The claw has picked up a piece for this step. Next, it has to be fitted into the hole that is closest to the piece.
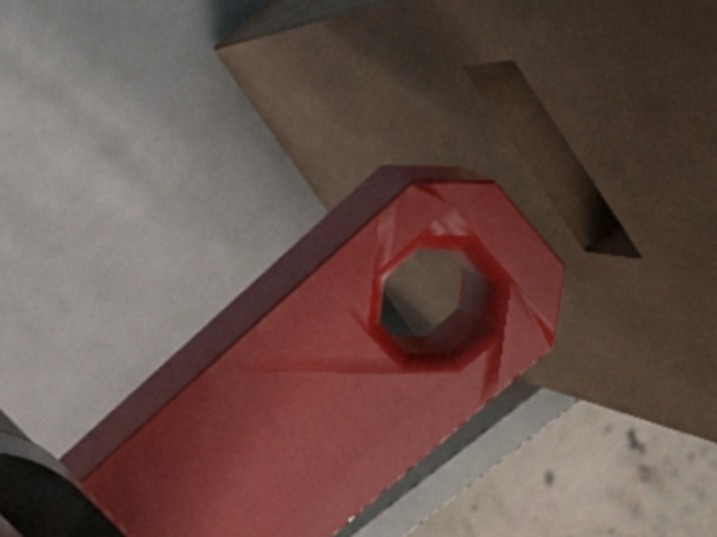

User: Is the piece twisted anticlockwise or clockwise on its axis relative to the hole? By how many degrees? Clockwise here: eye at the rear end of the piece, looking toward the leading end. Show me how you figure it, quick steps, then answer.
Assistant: Across its leading end, its midline runs from (466, 160) to (555, 267)
Matched to the hole, that would run from (464, 159) to (557, 268)
So it's rolled about 3° clockwise
So: 3 degrees clockwise

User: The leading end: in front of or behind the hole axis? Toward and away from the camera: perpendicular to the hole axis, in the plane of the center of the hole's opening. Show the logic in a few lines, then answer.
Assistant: Leading end at (511, 214), hole at (551, 161)
Gap along the axis ≈ 7.6 mm
Pushed straight in, it lands at (581, 159)
Its miss has a component of 24.7 px toward the viewer
Scale that way ≈ 4.36 px/mm
Offset = 24.7 / 4.36 = 5.7 mm
So: in front

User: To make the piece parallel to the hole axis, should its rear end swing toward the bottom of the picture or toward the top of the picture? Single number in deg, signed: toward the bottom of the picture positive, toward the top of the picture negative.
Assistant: -4

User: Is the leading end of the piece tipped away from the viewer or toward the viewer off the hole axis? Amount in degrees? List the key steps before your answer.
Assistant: If it were straight, the piece would be seen about 72° from end-on
It's seen about 81° from end-on
Its rear end leans 81 - 72 = 9° away from the viewer, so its leading end points toward the viewer
So: 9 degrees toward

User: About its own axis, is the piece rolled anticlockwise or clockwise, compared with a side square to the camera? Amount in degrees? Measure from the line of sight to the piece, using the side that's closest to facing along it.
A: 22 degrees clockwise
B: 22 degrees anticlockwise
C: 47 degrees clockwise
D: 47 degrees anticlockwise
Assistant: A

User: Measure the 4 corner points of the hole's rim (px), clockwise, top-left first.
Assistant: (461, 66), (513, 59), (644, 259), (584, 252)
